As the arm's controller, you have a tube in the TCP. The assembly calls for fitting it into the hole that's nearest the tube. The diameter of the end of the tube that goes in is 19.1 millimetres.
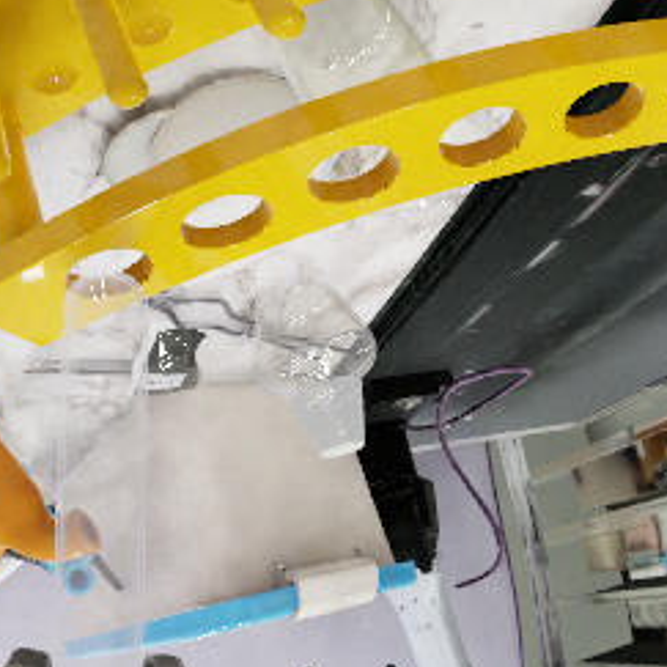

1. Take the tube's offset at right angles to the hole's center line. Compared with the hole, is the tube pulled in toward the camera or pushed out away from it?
Pulled in

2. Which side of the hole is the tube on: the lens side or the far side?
the lens side

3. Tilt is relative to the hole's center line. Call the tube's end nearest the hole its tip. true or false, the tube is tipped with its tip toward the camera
true

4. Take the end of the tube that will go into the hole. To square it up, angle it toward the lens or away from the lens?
Away from the lens

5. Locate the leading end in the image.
[106, 272]

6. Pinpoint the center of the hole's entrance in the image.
[109, 274]

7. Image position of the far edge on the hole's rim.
[114, 295]

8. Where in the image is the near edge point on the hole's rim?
[103, 252]

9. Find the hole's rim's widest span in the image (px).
90 px

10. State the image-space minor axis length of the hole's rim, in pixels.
44 px

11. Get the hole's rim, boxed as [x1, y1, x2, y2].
[65, 250, 152, 297]

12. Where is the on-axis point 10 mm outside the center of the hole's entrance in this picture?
[118, 308]

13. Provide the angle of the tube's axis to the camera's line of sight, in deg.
65°

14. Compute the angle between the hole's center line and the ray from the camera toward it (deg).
59°

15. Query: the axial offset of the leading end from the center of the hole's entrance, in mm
4.7 mm

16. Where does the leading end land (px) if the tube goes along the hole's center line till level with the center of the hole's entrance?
[102, 257]
